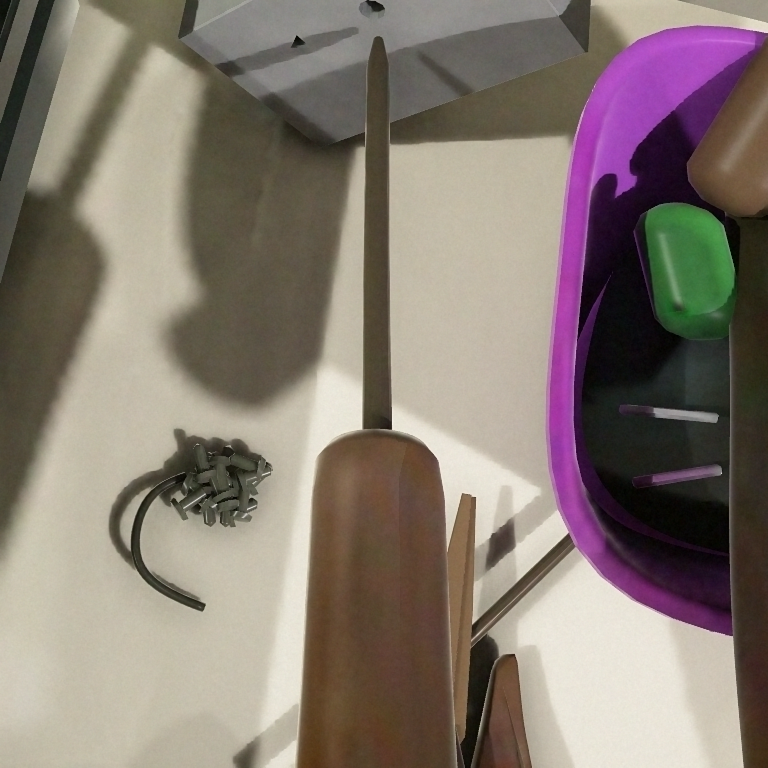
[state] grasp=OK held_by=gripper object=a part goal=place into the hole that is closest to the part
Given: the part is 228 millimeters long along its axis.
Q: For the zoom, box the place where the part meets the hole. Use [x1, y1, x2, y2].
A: [260, 0, 450, 190]
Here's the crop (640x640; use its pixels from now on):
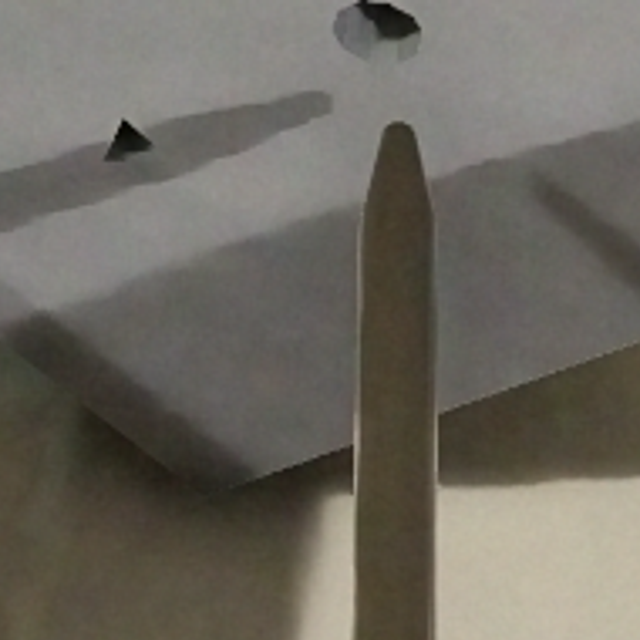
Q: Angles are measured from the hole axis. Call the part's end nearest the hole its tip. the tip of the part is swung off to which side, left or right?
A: left
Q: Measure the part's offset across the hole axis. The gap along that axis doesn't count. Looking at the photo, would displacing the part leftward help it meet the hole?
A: Yes
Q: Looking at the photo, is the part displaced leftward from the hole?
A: No
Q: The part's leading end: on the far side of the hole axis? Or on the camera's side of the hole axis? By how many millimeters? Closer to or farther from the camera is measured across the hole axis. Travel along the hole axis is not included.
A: far side, 2.7 mm
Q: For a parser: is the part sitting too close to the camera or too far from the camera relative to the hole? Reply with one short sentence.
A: It is too far from the camera.
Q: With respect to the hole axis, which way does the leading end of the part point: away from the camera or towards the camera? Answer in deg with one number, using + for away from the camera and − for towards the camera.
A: 11
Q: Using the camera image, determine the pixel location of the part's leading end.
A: (398, 135)
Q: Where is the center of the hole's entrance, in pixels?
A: (378, 33)
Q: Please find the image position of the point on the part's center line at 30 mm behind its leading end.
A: (397, 449)
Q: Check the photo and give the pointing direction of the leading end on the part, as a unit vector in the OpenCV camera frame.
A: [0.00, -0.88, 0.48]
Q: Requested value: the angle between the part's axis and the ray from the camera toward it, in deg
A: 40°
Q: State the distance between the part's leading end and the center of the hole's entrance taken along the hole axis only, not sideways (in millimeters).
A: 6.0 mm
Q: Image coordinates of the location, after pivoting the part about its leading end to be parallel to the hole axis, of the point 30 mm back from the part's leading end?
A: (347, 501)
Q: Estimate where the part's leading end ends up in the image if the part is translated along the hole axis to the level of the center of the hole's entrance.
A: (408, 65)
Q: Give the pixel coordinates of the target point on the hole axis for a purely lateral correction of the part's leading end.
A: (367, 103)
